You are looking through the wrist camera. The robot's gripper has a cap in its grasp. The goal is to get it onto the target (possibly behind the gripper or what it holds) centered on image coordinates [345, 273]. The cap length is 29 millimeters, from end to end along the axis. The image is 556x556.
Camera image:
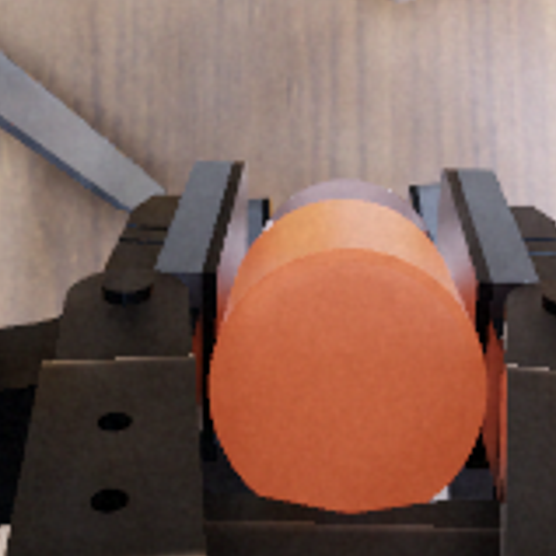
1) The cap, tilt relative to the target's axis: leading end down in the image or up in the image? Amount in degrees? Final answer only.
Up, 12°
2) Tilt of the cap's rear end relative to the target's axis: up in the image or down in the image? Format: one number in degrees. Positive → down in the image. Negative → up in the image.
12
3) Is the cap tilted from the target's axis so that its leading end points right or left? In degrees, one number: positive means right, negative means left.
-1
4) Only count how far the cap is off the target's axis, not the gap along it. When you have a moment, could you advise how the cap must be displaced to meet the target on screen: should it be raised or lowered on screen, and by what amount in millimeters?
Raised, 4.4 mm
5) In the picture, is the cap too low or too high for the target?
It's too low in the picture.
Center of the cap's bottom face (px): (343, 312)
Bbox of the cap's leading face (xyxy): [230, 199, 455, 425]
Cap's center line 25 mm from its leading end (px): (347, 379)
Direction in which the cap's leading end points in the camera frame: [-0.01, 0.01, 1.00]
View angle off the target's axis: 0°
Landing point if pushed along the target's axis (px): (343, 309)
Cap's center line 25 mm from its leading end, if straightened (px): (342, 322)
